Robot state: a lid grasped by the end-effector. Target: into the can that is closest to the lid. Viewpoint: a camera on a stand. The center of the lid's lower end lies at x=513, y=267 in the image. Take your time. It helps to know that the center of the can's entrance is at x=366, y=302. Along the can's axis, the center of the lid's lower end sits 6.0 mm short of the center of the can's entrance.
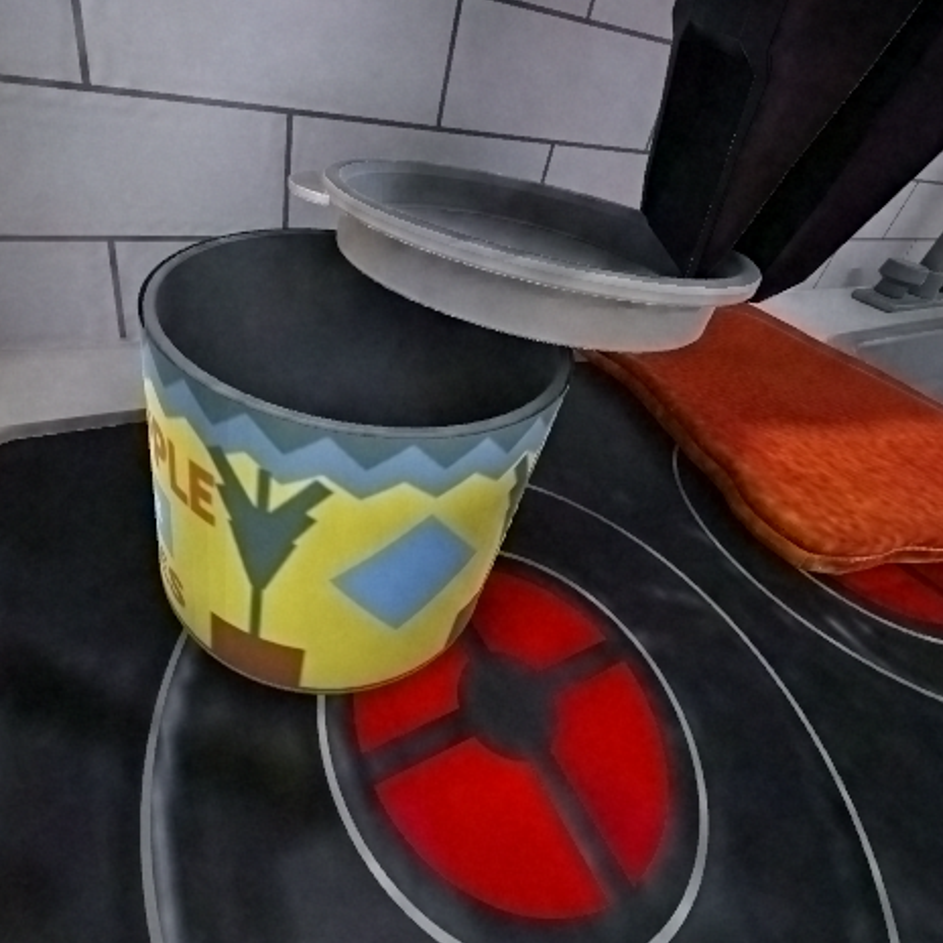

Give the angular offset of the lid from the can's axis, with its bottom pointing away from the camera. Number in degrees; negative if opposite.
-3.7
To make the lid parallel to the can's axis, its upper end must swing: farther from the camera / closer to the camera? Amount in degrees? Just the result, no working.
3.7° closer
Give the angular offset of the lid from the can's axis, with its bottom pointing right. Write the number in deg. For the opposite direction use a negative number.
-0.1
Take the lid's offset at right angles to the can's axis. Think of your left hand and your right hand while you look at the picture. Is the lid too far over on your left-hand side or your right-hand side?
It's too far over on the right-hand side.
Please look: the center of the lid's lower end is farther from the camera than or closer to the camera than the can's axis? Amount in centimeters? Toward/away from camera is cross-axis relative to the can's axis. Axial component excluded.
1.26 cm farther
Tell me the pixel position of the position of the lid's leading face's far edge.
x=507, y=229
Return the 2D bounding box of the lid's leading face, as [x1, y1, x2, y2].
[335, 215, 702, 353]
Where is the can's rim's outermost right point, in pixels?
x=559, y=347
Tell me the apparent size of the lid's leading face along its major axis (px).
376
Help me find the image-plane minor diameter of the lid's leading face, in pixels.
102
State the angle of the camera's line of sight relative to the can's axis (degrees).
64.7
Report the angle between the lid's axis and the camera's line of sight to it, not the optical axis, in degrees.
75.1
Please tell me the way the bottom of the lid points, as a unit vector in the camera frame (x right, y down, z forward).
[-0.18, 0.86, 0.47]
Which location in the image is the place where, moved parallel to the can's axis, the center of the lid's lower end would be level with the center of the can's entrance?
x=502, y=300
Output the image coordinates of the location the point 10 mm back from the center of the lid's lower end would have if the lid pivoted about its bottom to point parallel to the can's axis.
x=532, y=207
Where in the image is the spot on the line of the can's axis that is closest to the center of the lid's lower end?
x=372, y=265
